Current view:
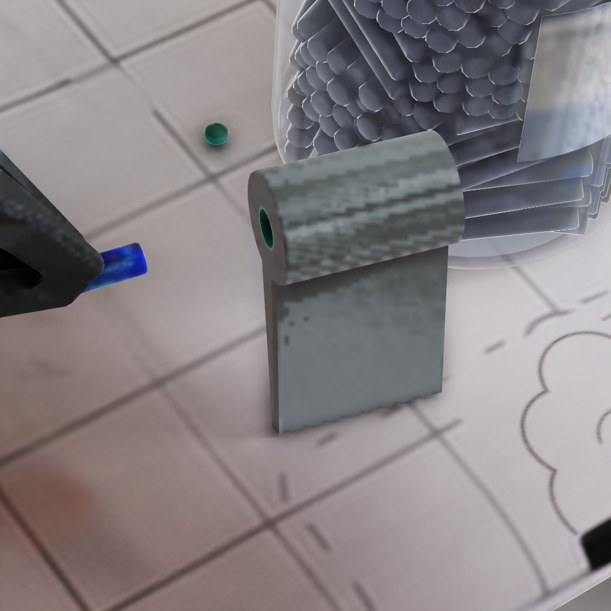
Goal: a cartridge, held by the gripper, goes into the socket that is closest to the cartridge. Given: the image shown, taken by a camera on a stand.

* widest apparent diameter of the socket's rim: 40 px
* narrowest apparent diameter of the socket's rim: 10 px
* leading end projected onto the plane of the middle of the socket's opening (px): (275, 225)
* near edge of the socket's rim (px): (271, 227)
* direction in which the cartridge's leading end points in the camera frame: [0.94, -0.29, 0.16]
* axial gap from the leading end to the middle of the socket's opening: 30 mm
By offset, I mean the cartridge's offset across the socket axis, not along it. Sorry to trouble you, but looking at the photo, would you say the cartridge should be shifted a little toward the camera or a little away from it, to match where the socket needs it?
away
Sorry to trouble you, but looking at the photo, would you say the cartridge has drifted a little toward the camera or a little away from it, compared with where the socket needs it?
toward
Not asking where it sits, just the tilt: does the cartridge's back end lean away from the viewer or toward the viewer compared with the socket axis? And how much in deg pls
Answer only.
away, 5°
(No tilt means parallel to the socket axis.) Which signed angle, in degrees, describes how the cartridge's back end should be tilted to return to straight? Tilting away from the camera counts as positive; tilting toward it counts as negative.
-5°
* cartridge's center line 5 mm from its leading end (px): (121, 263)
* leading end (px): (143, 257)
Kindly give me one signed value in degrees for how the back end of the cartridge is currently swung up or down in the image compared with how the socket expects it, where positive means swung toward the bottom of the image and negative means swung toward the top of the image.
+3°
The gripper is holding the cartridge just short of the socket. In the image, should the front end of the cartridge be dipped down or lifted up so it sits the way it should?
down
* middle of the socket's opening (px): (266, 228)
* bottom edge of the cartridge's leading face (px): (148, 273)
